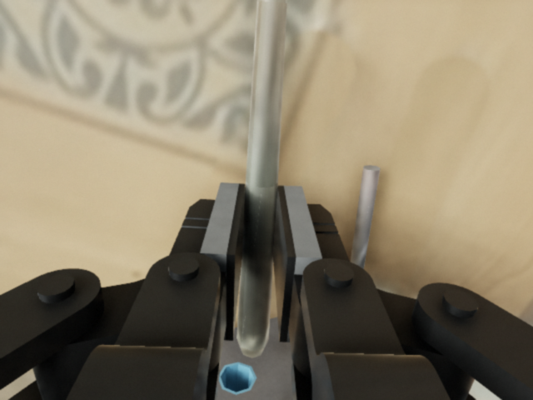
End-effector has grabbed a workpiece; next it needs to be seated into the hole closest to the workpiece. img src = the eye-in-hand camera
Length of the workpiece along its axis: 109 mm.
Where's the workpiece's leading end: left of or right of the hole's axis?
right
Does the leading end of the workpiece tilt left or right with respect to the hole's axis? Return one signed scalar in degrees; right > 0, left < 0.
0
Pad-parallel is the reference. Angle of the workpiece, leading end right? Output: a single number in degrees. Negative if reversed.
0
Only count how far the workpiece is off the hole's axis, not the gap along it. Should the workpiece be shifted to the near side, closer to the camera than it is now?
Yes
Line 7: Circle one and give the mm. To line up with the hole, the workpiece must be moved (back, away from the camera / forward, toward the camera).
Forward, toward the camera, 4.4 mm
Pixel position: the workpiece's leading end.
(252, 348)
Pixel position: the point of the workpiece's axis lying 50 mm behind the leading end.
(259, 215)
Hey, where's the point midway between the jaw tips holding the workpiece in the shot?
(259, 227)
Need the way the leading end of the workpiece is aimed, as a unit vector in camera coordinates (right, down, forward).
[-0.06, 0.91, 0.41]
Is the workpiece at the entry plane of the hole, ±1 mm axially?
no
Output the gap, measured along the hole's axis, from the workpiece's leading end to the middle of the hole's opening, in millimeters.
8.6 mm
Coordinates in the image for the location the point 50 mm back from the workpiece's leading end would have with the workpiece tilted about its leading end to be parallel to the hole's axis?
(261, 215)
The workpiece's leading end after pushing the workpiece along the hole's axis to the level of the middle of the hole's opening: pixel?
(250, 367)
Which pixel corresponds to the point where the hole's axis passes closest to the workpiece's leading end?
(238, 358)
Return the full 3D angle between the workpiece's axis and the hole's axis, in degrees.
1 degree
